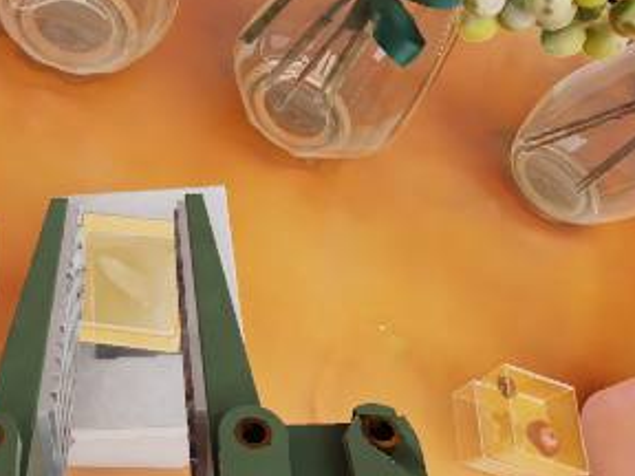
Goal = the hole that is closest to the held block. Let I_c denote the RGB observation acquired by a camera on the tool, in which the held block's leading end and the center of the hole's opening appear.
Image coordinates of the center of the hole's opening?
(146, 293)

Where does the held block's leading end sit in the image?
(130, 287)

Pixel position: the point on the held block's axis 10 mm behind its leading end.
(128, 277)

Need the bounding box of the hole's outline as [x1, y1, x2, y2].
[89, 232, 208, 359]

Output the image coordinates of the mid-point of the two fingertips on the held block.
(128, 240)

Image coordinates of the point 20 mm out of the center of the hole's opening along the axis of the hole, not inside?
(144, 274)

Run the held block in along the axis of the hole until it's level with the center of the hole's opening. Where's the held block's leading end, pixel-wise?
(130, 288)

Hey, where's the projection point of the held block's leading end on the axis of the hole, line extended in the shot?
(146, 292)

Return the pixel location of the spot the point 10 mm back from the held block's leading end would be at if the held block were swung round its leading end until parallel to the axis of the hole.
(128, 278)

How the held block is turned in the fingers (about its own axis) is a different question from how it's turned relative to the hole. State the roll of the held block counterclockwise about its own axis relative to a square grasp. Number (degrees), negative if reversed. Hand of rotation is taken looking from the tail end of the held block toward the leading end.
-8.2

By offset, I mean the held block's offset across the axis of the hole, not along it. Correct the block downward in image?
Yes

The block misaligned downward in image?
No

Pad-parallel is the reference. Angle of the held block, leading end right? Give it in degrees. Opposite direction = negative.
+0.1

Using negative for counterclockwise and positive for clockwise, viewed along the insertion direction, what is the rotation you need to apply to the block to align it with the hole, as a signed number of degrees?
-9.9°
